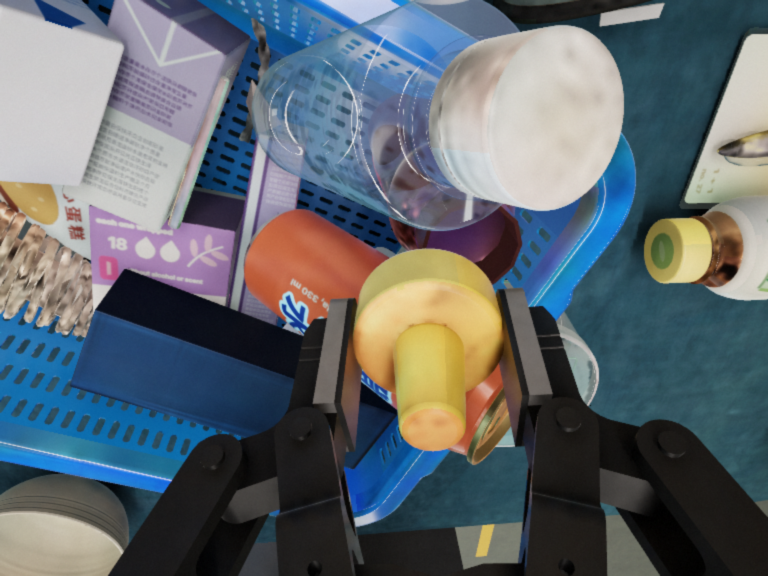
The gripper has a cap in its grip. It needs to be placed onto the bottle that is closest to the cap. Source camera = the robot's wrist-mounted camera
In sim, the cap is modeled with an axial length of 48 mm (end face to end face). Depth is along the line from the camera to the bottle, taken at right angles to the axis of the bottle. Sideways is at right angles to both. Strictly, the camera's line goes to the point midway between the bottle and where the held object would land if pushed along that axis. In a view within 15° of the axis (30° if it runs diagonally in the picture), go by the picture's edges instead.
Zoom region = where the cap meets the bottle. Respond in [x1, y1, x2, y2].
[220, 140, 570, 490]
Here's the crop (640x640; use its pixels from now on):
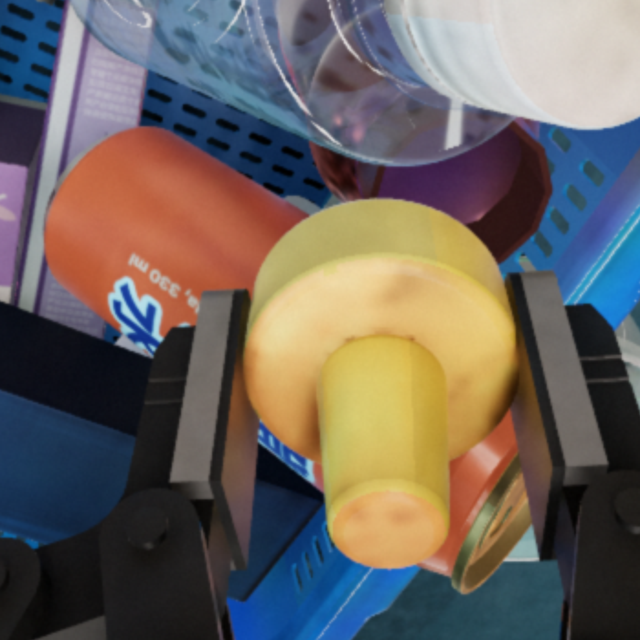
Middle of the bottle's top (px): x=460, y=199
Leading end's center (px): x=377, y=305
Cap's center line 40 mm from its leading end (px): x=386, y=484
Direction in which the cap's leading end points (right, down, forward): [0.04, -0.53, 0.84]
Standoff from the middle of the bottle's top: 27.3 mm
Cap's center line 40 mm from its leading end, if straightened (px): x=424, y=486
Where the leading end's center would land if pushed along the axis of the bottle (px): x=355, y=222
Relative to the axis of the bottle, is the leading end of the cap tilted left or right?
Right
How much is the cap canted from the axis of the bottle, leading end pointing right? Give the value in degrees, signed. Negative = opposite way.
6
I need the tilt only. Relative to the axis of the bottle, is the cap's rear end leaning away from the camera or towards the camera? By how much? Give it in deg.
Towards, 3°
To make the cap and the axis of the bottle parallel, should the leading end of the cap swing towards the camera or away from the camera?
Towards
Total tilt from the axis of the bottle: 7°
